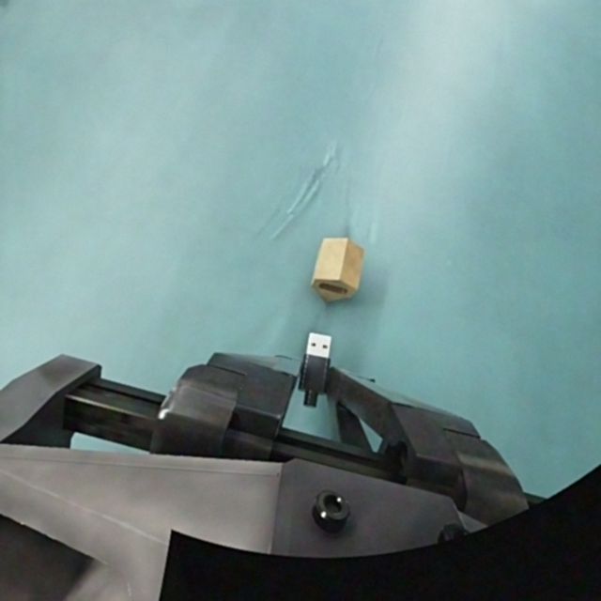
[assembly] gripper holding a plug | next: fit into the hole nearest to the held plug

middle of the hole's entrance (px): (333, 288)
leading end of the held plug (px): (320, 336)
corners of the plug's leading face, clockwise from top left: (309, 333), (331, 337), (330, 340), (309, 336)
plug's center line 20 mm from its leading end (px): (314, 372)
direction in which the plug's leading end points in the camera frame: [0.17, -0.86, 0.48]
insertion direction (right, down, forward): [0.22, -0.92, 0.33]
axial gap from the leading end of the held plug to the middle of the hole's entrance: 0.031 m
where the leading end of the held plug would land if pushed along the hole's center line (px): (331, 284)
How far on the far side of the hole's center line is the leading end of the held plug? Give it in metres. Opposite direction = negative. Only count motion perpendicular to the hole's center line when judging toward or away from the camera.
-0.006
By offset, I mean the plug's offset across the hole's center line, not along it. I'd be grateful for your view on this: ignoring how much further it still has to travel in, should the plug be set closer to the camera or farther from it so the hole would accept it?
farther
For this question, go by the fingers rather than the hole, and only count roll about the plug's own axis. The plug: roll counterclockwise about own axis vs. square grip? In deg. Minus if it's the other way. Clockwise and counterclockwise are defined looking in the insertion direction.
4
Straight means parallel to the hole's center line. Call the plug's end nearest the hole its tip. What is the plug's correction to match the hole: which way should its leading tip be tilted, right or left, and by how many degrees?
Right, 3 degrees
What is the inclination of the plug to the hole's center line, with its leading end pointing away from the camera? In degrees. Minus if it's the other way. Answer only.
9
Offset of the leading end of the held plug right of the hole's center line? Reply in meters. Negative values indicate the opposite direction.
-0.002
